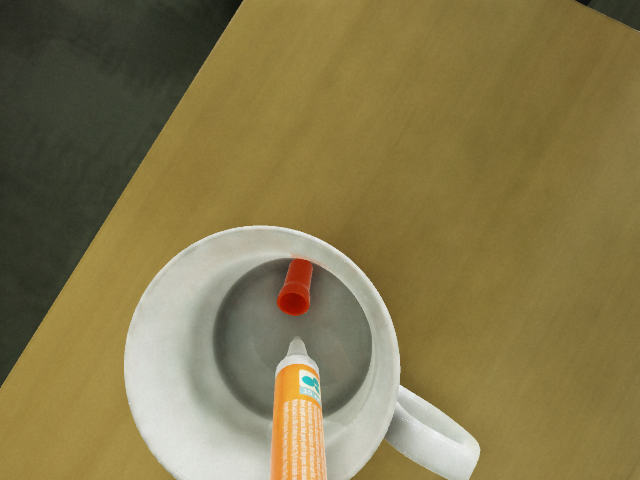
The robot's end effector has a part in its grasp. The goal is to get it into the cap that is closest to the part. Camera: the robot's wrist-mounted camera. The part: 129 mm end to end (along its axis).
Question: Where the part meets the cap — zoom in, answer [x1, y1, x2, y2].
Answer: [230, 250, 400, 420]
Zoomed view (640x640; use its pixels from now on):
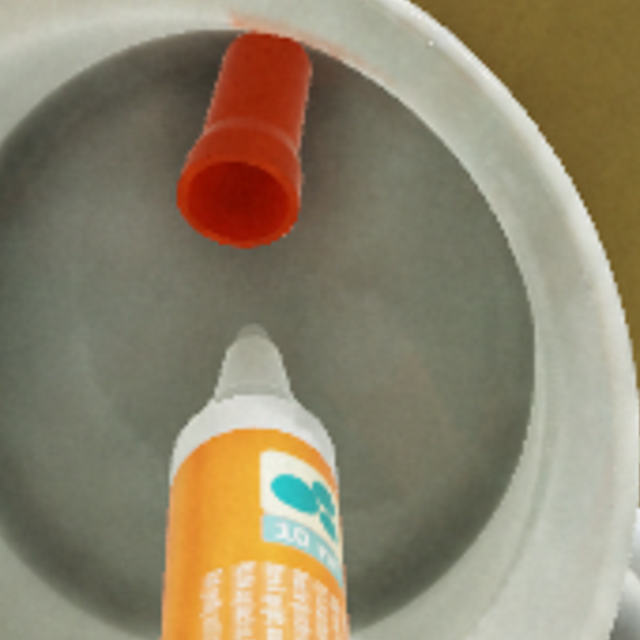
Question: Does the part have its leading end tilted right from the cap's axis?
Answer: no
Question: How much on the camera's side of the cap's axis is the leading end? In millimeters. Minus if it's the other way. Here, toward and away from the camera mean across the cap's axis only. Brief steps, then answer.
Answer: Leading end at (252, 335), cap at (237, 201)
Gap along the axis ≈ 19.3 mm
Pushed straight in, it lands at (274, 220)
Its miss has a component of 11.3 px away from the camera
Scale that way ≈ 5.97 px/mm
Offset = 11.3 / 5.97 = 1.9 mm
So: -1.9
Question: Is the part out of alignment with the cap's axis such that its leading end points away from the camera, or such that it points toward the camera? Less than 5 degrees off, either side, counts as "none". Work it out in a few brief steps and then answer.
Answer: If it were straight, the part would be seen about 47° from end-on
It's seen about 31° from end-on
Its tail end leans 47 - 31 = 16° toward the camera, so its leading end points away from the camera
So: away
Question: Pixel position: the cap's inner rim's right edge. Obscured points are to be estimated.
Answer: (289, 211)
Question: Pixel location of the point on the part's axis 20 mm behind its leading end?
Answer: (253, 437)
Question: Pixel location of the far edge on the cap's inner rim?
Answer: (230, 238)
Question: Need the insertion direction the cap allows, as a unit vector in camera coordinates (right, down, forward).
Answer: [0.10, -0.57, 0.82]
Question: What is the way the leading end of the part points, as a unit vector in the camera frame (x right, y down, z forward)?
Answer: [-0.05, -0.33, 0.94]
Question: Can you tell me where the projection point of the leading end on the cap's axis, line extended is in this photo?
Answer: (213, 315)
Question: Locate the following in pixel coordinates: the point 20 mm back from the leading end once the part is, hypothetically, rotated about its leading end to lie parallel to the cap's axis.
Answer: (226, 475)
